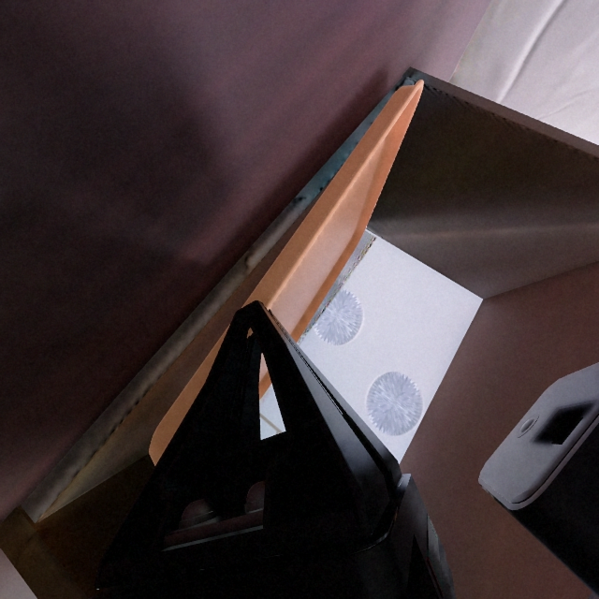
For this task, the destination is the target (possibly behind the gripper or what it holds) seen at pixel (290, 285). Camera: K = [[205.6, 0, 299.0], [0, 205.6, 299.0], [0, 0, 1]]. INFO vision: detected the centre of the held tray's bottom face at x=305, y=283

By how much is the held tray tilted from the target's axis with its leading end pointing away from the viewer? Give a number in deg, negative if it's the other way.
1
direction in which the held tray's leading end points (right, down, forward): [-0.84, -0.50, 0.19]
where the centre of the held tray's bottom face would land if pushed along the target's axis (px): x=293, y=275
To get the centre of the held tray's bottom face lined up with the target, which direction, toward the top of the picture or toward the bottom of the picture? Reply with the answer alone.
down
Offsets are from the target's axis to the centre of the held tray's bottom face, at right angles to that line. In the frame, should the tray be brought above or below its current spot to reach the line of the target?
Below
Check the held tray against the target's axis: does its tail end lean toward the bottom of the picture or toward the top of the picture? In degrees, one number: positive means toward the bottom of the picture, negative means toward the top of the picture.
-4
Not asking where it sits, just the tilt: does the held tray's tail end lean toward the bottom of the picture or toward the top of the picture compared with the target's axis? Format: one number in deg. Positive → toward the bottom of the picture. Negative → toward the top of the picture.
-4
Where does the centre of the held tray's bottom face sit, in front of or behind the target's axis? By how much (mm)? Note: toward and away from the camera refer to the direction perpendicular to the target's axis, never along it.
Unclear from this view: somewhere between 27.0 mm in front and 8.0 mm in front. I'd look again from closer, or from another side.
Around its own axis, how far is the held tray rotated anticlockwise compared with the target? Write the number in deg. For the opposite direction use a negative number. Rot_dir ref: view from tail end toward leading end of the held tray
2
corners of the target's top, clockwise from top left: x=416, y=78, x=357, y=223, x=212, y=413, x=34, y=525
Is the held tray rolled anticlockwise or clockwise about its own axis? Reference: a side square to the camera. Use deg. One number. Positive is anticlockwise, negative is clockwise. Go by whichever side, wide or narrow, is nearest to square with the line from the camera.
-16
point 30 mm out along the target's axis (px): x=312, y=301
